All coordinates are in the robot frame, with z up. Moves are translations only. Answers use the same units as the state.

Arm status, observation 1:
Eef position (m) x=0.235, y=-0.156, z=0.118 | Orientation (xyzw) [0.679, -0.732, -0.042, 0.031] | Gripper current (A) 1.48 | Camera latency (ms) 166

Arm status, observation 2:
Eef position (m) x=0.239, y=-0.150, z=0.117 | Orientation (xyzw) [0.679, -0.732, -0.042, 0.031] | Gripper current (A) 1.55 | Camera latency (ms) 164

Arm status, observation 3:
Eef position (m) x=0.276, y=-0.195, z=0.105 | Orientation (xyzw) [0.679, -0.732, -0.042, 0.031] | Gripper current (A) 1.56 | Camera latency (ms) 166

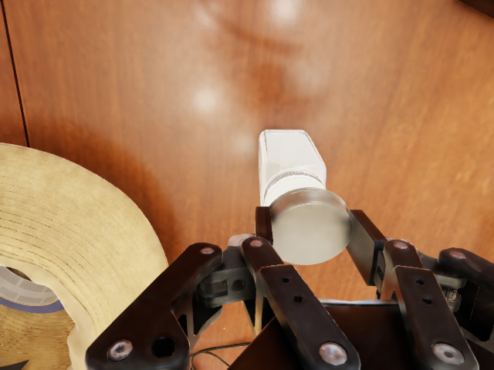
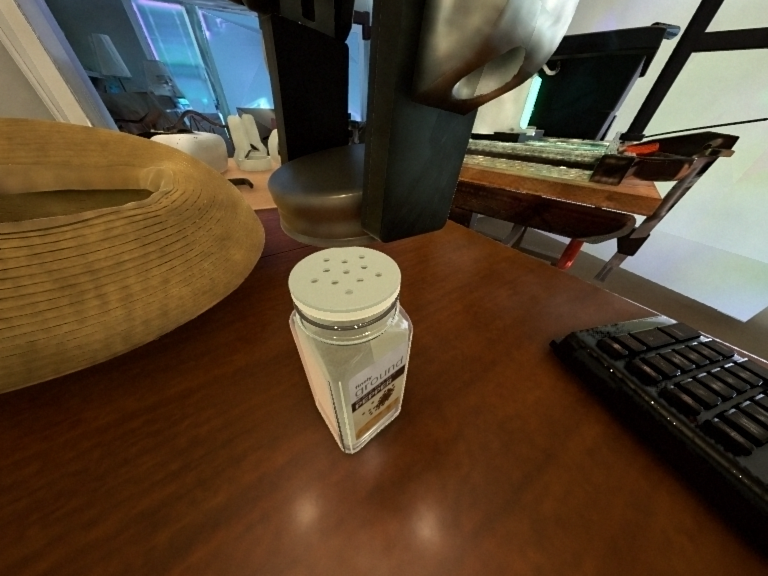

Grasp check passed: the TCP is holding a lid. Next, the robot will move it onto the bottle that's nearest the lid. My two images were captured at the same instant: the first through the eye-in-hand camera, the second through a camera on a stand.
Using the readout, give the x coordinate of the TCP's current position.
0.276 m
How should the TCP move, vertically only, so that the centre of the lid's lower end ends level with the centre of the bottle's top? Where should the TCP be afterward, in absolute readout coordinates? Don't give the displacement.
x=0.276, y=-0.195, z=0.082
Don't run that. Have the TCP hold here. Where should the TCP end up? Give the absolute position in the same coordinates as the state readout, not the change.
x=0.276, y=-0.195, z=0.105
